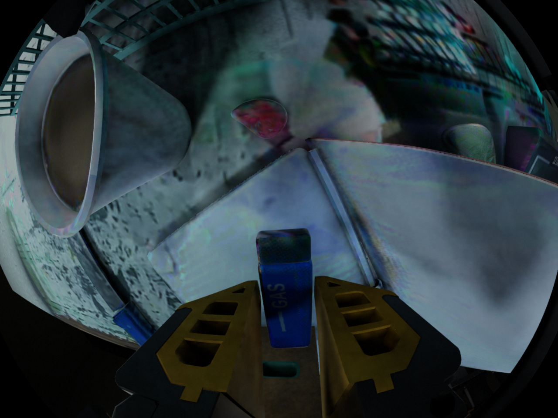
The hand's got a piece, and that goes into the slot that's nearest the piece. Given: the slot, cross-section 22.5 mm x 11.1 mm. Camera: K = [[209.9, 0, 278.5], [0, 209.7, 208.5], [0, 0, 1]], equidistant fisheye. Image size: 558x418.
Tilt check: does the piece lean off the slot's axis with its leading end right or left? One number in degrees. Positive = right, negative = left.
1
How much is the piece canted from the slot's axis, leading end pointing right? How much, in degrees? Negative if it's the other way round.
1
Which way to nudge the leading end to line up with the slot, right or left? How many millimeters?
8 mm left
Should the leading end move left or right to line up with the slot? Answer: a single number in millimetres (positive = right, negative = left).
-8
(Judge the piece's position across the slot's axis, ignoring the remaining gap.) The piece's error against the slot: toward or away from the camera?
Away
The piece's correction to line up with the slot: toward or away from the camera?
Toward
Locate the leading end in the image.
[290, 342]
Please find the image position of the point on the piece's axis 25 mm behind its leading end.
[288, 312]
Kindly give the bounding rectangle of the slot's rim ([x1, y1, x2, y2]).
[260, 362, 296, 376]
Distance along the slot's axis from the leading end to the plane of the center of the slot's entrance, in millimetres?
28 mm
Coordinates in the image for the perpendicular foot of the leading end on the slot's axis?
[275, 346]
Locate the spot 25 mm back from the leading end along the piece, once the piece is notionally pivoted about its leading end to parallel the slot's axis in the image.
[289, 312]
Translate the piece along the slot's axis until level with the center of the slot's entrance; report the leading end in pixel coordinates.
[291, 366]
